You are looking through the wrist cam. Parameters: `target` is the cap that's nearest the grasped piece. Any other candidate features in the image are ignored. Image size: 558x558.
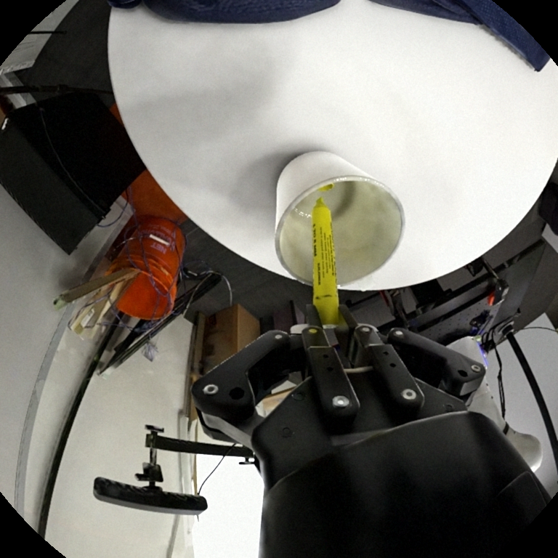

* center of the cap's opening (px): (324, 186)
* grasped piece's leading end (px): (319, 197)
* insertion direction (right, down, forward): [-0.11, -0.99, 0.10]
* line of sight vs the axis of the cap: 64 degrees
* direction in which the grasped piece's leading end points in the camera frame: [0.02, -0.95, 0.32]
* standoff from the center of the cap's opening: 5 mm
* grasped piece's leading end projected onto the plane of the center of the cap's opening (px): (318, 191)
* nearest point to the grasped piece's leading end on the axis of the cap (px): (325, 192)
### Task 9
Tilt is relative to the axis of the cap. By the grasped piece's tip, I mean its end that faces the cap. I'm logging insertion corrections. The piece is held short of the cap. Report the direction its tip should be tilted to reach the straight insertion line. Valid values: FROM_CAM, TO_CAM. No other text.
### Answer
TO_CAM
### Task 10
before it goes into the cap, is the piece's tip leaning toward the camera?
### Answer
no
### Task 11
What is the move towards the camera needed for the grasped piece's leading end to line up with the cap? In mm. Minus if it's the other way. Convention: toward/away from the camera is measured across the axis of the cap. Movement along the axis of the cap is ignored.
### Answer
+8
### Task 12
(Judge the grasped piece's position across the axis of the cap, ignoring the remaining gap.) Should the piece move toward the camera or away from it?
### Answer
toward
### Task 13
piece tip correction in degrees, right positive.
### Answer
-4
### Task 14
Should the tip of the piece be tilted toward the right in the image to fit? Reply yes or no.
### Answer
no
